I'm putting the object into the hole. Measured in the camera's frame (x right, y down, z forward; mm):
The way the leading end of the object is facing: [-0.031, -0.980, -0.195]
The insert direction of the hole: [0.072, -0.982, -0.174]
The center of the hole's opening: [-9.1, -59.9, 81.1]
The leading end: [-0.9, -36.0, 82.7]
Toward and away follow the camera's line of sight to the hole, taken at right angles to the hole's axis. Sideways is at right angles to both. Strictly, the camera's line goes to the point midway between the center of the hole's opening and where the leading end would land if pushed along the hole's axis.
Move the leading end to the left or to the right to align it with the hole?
Left
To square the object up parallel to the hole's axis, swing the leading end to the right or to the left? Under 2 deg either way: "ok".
Right
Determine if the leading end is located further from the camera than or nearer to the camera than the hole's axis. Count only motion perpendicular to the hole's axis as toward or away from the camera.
Nearer
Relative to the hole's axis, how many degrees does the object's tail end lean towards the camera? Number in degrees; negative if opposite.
-1
